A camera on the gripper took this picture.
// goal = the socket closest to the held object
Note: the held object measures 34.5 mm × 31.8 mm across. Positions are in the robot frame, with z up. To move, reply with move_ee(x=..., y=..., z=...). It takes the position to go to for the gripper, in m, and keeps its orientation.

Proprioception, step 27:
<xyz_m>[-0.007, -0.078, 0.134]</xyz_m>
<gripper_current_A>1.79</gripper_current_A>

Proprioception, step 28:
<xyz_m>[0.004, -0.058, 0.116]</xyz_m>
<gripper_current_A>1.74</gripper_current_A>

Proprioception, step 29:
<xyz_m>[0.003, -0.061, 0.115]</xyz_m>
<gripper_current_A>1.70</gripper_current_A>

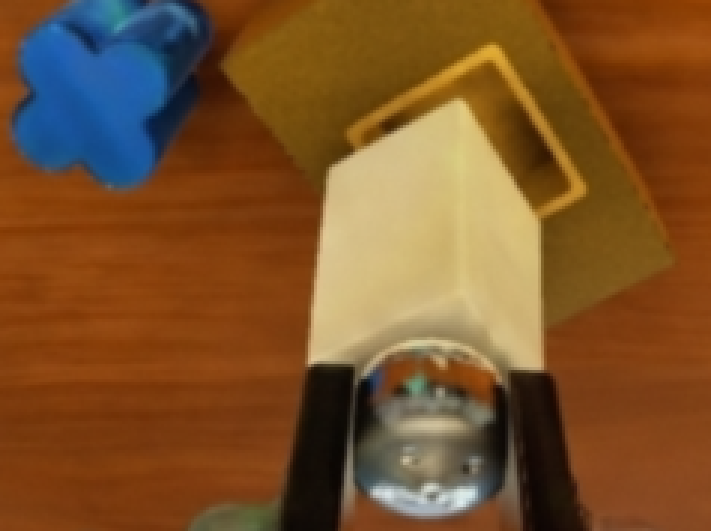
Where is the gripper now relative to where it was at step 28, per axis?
[-0.001, -0.003, -0.001]

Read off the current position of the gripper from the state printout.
[0.003, -0.061, 0.115]

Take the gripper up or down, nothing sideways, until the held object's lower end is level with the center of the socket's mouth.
move_ee(x=0.003, y=-0.061, z=0.103)
